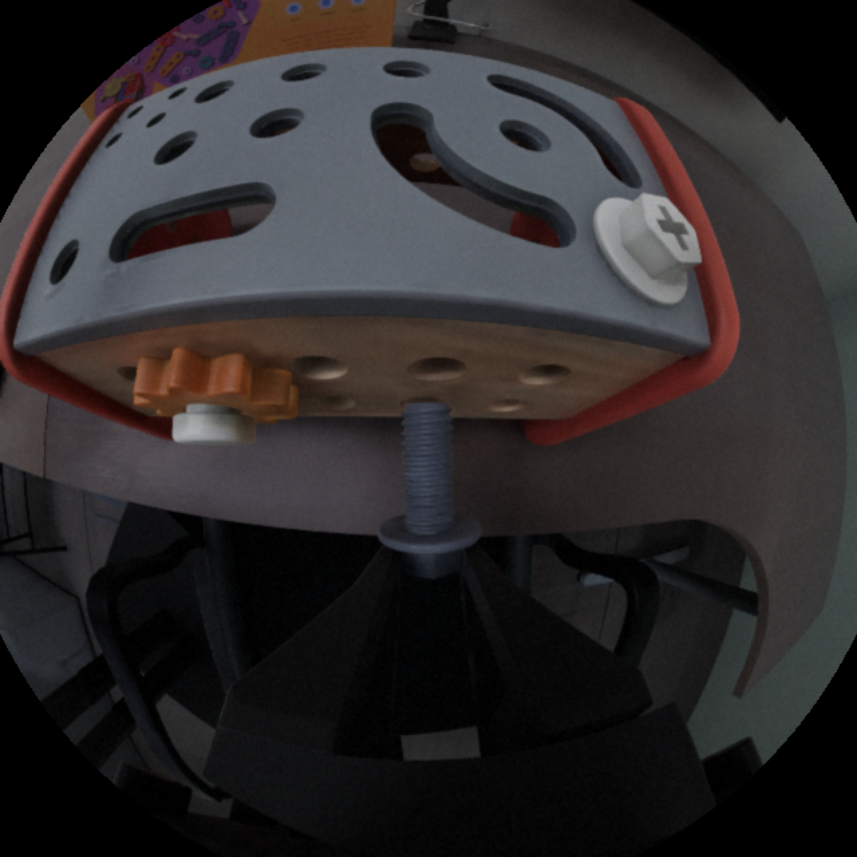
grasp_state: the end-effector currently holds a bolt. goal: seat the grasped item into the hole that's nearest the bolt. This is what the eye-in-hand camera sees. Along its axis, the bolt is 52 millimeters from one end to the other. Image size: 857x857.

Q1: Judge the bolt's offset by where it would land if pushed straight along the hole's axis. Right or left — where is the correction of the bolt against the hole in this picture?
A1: Right
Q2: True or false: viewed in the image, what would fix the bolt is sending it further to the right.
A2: True
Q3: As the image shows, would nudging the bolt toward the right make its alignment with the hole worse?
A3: No
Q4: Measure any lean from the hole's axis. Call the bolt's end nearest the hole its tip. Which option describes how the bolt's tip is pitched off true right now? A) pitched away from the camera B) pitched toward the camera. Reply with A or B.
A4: B
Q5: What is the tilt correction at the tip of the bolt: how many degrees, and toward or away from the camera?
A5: 14.7° away from the camera
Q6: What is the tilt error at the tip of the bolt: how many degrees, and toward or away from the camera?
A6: 14.7° toward the camera
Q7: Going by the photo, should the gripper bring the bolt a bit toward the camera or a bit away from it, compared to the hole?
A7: A bit toward the camera, 6.3 mm.
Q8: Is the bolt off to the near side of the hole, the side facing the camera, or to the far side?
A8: far
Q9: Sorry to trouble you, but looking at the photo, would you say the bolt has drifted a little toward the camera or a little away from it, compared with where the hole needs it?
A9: away
